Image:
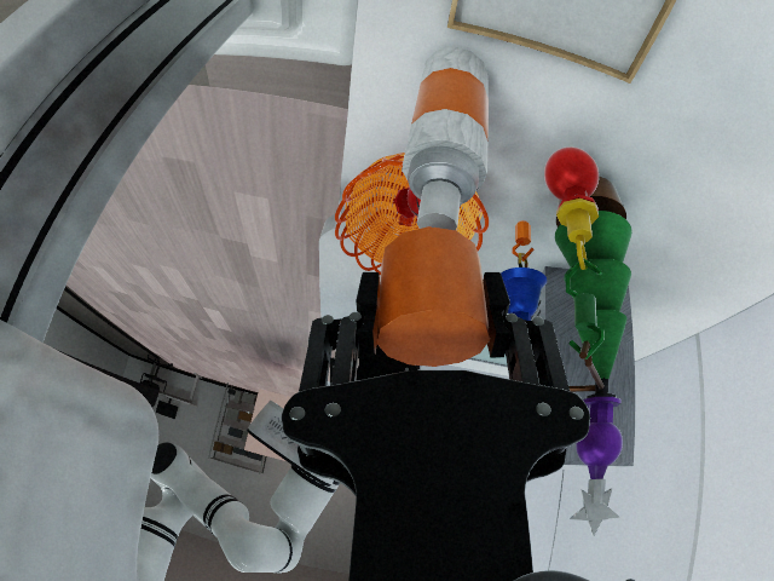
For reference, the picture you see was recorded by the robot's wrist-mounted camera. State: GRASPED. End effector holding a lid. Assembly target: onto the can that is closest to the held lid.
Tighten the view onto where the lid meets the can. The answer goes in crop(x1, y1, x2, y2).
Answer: crop(320, 190, 530, 400)
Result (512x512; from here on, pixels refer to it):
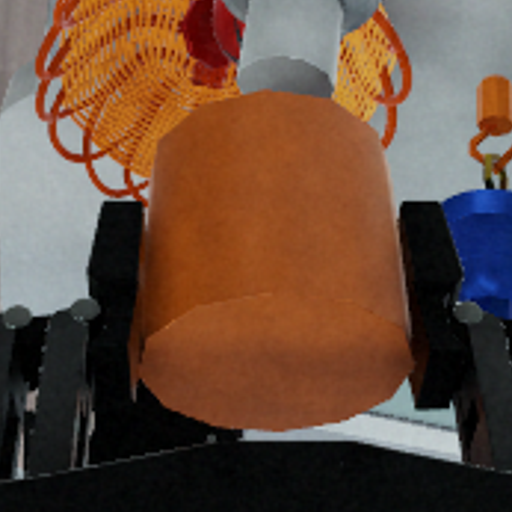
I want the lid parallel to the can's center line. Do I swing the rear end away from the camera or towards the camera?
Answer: away
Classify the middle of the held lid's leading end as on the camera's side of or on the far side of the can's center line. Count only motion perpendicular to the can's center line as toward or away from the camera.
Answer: far side
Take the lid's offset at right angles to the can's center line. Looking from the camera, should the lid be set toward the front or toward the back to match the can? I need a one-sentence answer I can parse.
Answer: It should be set toward the front.
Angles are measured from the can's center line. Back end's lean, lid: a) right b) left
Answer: a
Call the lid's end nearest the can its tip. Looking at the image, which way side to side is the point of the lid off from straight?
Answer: Left
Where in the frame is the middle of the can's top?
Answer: (284, 86)
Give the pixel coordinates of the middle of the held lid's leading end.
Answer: (270, 176)
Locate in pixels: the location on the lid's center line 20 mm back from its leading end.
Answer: (273, 267)
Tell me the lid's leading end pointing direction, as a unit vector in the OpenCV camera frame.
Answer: [0.04, -0.80, 0.60]
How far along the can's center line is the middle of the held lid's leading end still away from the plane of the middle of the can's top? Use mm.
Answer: 17 mm
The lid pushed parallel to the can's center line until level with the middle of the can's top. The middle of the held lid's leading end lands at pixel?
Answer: (280, 97)
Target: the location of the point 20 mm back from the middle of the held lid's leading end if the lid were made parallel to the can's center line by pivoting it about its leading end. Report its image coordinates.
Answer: (255, 277)
